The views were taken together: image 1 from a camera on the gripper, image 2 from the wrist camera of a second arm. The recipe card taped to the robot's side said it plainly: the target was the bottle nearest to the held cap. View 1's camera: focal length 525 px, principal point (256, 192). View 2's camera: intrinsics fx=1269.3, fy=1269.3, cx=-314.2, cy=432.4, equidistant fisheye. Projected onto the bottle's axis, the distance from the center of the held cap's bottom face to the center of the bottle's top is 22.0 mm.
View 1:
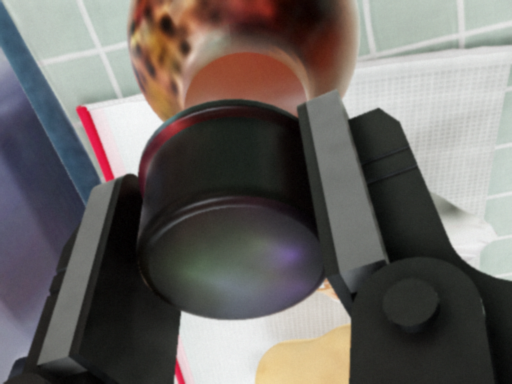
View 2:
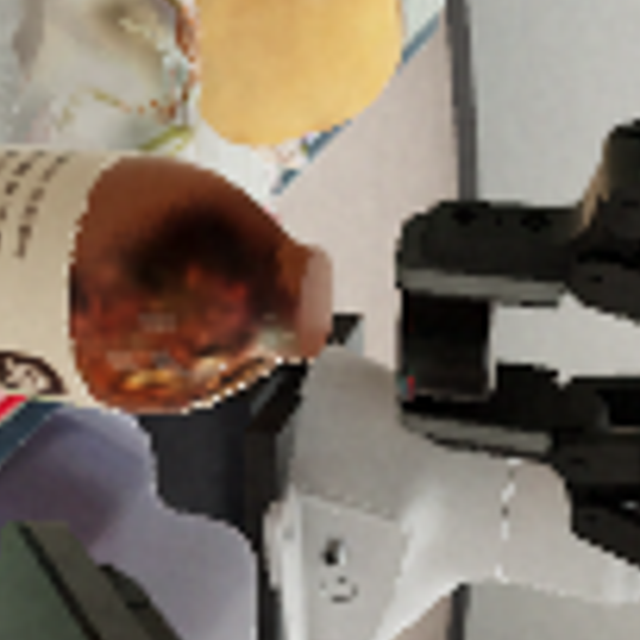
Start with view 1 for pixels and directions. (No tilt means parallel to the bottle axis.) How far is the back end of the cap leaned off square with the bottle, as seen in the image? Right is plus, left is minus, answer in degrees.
2°

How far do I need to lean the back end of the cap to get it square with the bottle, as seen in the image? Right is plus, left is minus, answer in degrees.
-2°

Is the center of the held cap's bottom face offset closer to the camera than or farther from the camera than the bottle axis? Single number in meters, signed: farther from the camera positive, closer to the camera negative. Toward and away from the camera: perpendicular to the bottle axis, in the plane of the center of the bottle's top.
+0.0018

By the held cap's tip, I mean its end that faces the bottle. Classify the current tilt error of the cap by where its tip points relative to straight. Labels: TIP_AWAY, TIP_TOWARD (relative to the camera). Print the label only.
TIP_TOWARD

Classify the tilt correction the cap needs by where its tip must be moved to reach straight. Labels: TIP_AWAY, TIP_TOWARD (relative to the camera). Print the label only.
TIP_AWAY

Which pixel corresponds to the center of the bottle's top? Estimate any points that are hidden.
(246, 112)

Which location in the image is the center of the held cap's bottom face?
(233, 177)

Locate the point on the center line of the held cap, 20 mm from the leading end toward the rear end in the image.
(236, 263)

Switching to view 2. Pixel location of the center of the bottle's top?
(317, 304)

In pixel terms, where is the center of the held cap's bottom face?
(407, 325)

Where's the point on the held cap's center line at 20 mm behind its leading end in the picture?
(491, 332)

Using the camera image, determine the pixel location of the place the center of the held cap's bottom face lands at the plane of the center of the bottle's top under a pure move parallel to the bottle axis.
(319, 313)

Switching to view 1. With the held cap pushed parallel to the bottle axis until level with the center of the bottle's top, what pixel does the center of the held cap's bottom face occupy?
(234, 119)
